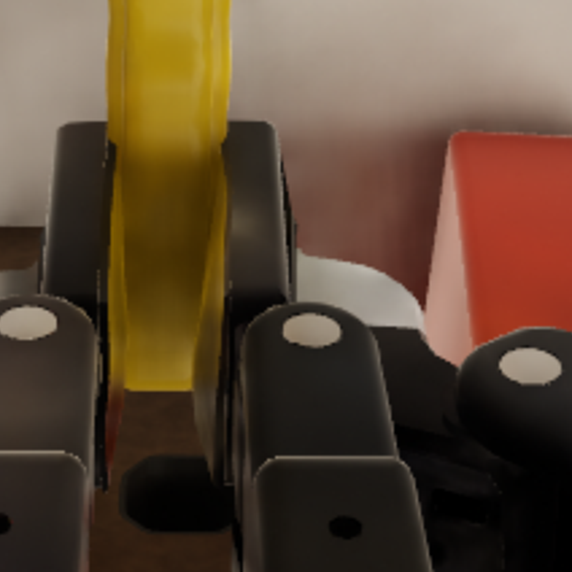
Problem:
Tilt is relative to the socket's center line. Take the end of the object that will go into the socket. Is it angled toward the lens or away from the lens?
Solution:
Toward the lens

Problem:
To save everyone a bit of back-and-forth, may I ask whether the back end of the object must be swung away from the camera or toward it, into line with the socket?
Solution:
Toward

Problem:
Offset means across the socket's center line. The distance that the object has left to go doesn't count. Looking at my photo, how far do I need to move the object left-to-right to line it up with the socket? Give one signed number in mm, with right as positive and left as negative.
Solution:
+3.1 mm

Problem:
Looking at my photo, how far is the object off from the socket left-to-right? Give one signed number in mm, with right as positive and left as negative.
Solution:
-3.1 mm

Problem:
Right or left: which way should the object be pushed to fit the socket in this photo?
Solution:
It should be pushed to the right.
